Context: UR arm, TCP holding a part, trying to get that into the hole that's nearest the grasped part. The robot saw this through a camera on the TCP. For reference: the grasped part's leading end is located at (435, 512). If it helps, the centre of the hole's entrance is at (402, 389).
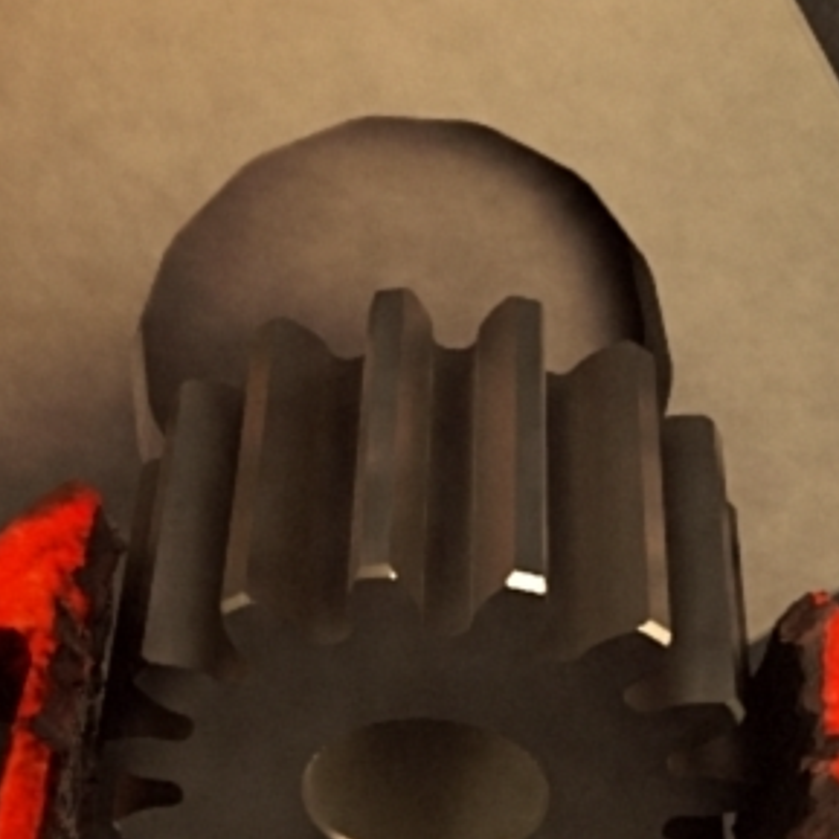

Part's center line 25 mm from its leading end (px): (425, 792)
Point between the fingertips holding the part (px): (432, 608)
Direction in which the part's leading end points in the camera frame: [0.05, -0.76, 0.65]
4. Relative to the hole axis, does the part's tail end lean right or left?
Left
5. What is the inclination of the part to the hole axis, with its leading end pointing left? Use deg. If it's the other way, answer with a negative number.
-10
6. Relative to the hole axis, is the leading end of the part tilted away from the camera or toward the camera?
Toward
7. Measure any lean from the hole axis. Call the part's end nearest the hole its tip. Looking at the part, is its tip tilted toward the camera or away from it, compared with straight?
toward
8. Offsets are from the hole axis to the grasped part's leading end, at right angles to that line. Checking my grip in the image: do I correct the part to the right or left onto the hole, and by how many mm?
Left, 0.6 mm
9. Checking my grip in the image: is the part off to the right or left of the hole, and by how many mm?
Right, 0.6 mm
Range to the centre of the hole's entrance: 18.7 cm
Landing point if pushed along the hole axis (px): (407, 382)
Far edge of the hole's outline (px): (453, 634)
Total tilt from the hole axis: 27°
